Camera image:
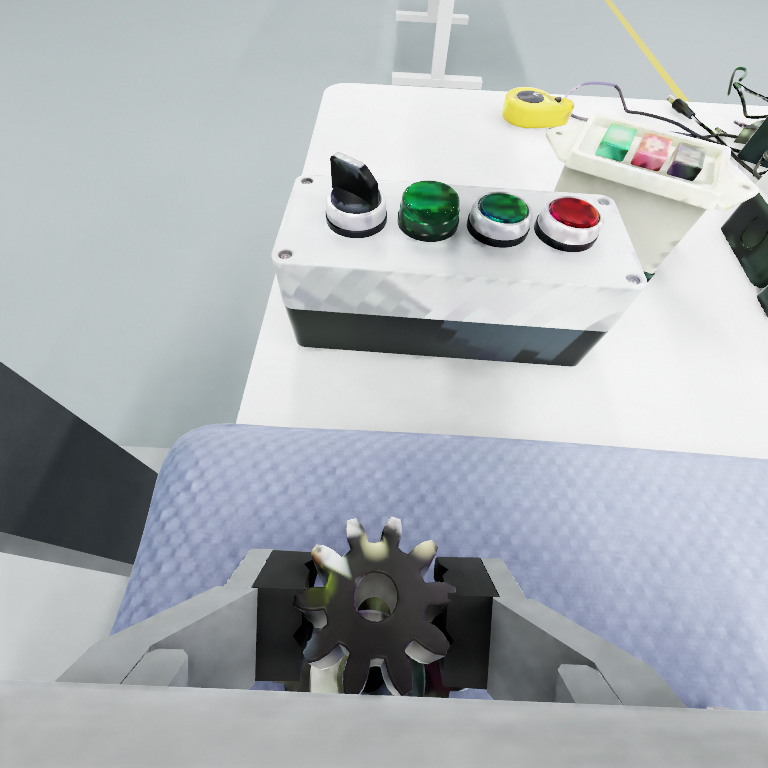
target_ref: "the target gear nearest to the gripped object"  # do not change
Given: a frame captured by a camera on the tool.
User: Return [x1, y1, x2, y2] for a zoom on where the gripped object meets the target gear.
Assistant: [170, 418, 520, 768]
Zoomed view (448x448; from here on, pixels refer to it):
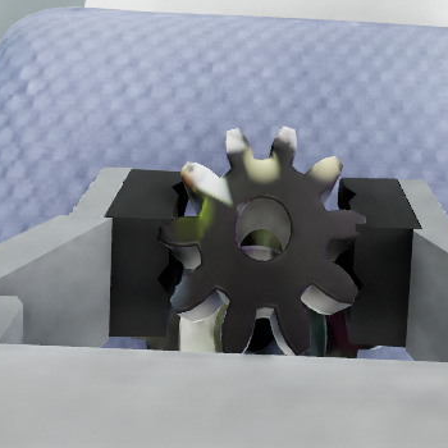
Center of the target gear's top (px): (253, 332)
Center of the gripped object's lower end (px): (260, 254)
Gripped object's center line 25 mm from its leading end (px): (263, 227)
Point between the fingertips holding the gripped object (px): (263, 208)
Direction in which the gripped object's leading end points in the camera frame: [-0.03, 0.62, 0.78]
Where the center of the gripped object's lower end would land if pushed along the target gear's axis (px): (260, 254)
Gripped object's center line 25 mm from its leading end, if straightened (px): (262, 251)
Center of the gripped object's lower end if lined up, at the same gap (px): (252, 337)
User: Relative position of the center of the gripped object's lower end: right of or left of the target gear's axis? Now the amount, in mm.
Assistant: Right, 1 mm
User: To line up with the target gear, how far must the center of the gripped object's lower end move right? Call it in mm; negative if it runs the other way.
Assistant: -1
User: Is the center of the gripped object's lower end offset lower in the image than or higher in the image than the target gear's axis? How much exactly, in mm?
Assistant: Higher, 12 mm
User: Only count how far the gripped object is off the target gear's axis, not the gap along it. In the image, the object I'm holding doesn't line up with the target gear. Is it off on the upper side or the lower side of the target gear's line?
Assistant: upper
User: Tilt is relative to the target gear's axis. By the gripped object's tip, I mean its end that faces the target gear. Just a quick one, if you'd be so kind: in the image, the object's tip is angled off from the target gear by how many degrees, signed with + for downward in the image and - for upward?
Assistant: +6.8°
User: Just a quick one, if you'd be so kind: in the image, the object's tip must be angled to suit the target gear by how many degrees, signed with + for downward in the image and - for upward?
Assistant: -6.8°
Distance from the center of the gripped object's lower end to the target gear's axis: 12 mm
